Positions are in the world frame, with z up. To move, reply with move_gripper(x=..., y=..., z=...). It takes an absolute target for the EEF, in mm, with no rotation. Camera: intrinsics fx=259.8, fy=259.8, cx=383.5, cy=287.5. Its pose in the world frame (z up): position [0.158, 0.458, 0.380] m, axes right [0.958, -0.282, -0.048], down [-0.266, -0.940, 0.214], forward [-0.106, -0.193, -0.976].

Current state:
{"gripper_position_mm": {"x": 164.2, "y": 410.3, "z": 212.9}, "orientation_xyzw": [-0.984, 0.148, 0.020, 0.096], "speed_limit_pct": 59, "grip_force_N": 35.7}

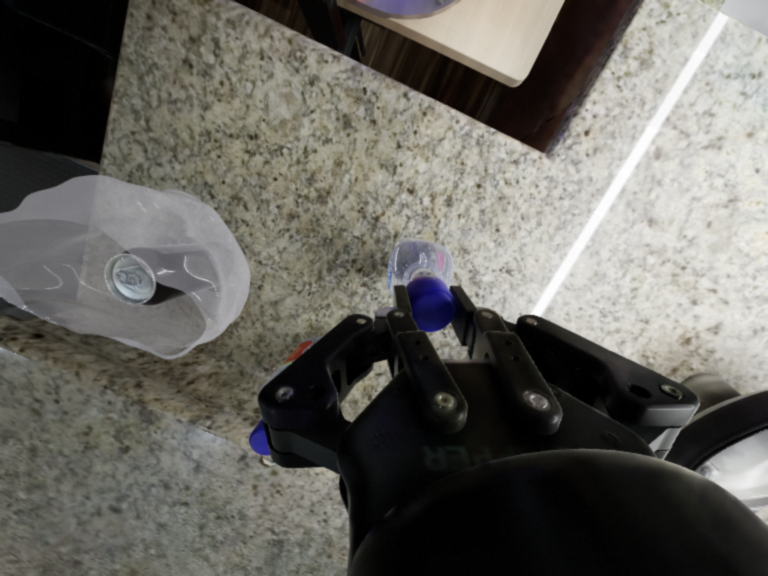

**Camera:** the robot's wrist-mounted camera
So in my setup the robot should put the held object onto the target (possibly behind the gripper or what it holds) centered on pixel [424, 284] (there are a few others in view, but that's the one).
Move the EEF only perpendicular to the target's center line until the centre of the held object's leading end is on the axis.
move_gripper(x=167.6, y=410.3, z=212.9)
